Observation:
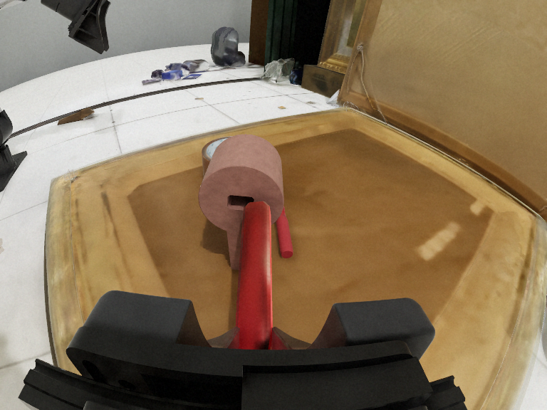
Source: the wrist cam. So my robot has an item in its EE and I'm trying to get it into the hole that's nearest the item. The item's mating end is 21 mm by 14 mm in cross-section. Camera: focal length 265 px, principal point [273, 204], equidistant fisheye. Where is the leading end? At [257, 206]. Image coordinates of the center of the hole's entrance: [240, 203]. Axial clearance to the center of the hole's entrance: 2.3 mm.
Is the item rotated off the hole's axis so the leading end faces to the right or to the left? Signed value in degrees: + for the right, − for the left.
-1
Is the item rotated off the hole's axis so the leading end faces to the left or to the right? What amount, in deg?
left, 1 degree
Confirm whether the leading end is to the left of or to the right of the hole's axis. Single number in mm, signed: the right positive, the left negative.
+14.2
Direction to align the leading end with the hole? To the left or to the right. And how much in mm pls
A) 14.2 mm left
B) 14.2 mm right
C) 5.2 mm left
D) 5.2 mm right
A
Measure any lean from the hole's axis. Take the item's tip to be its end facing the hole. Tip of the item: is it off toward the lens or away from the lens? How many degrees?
Toward the lens, 7°
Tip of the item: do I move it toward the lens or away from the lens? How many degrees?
Away from the lens, 7°
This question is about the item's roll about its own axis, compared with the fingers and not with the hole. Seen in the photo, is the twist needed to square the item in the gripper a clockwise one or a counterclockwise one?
It's a clockwise twist.
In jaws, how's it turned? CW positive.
-10°
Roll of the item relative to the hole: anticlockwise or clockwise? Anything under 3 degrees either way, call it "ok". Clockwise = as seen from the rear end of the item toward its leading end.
anticlockwise
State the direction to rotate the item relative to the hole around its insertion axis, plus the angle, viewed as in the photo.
clockwise, 12°
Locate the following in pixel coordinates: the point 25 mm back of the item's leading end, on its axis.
[256, 229]
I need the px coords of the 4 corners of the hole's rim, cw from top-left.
[227, 194], [254, 197], [253, 211], [227, 208]
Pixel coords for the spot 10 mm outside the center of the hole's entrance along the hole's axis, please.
[239, 210]
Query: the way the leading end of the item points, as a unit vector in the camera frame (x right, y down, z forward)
[-0.01, -0.70, 0.71]
